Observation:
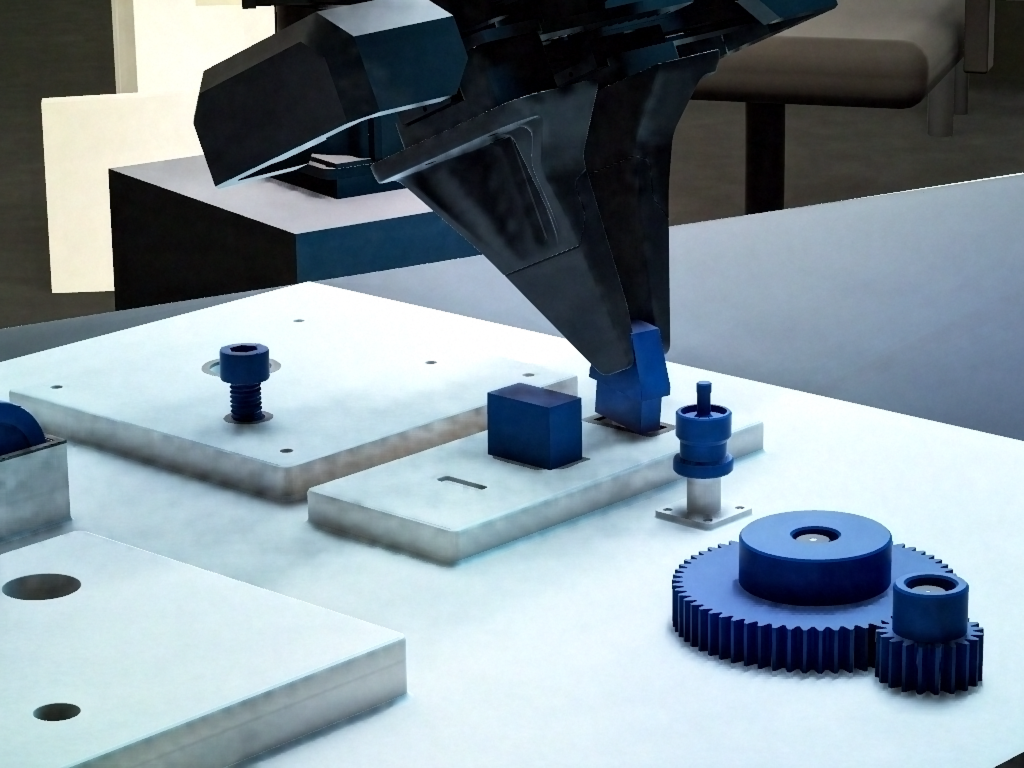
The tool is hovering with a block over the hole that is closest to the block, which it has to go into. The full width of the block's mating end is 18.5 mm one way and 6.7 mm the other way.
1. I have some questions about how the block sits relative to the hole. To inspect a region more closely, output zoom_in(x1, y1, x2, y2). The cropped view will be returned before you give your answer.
zoom_in(540, 310, 720, 490)
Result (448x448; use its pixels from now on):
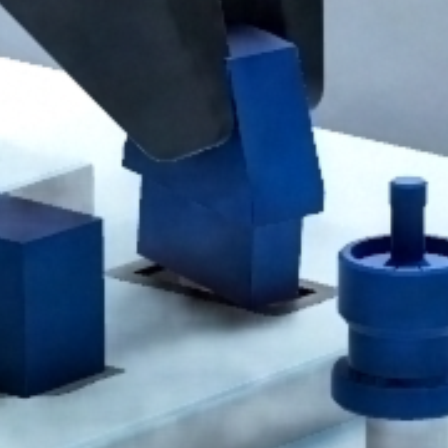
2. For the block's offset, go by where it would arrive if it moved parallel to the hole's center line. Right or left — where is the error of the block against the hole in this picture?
Left
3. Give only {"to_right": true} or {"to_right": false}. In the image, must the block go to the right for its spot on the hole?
{"to_right": true}
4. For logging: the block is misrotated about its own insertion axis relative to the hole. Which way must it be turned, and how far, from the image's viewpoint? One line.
counterclockwise 11 degrees
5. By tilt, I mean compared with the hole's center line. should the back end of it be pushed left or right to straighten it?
left
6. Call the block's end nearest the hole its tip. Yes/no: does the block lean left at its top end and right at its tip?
no
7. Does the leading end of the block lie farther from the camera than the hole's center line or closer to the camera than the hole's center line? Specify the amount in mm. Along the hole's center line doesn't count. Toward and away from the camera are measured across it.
Closer, 2 mm
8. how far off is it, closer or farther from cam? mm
closer, 2 mm
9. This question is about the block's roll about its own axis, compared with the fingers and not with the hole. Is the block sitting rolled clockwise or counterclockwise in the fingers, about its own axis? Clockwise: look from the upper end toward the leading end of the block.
Clockwise
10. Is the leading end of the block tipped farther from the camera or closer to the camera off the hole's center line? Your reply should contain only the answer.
Farther
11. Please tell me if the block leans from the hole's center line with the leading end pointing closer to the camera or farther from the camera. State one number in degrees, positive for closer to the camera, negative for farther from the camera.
-4
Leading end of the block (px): [216, 275]
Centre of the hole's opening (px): [225, 282]
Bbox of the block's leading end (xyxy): [135, 242, 298, 310]
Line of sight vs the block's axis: 69°
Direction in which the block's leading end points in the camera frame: [-0.04, 0.94, 0.35]
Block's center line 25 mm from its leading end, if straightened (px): [215, 41]
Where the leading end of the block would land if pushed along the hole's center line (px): [216, 288]
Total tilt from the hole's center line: 5°
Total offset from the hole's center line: 3 mm
